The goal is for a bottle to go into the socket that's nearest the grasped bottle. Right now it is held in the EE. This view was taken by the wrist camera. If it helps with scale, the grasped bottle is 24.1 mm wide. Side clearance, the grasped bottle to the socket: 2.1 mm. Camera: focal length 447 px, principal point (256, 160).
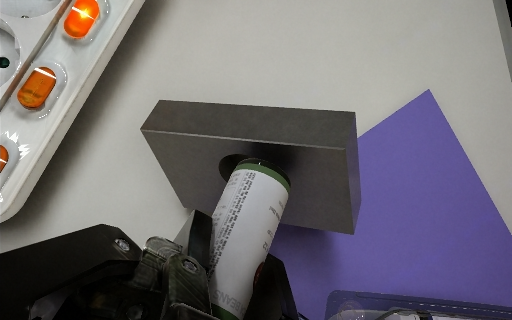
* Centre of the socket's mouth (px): (249, 176)
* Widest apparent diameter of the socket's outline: 66 px
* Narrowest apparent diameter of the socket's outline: 37 px
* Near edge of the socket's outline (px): (256, 158)
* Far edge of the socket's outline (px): (242, 192)
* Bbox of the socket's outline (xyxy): [218, 154, 280, 196]
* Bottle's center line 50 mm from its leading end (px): (215, 290)
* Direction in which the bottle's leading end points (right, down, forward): [0.35, -0.79, 0.51]
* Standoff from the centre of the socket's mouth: 4.7 mm
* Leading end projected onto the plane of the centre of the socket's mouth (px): (268, 164)
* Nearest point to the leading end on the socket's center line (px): (245, 184)
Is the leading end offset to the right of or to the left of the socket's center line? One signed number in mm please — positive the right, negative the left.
5.6
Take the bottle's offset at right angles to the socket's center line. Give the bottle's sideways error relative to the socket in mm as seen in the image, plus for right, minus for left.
+5.6 mm
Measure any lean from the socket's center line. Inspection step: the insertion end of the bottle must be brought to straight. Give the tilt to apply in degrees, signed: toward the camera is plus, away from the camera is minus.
-5°
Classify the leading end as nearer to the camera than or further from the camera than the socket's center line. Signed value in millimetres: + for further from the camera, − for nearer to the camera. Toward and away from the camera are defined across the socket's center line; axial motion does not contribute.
-13.1
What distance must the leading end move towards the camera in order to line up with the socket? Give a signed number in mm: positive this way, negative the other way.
-13.1
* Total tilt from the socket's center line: 5°
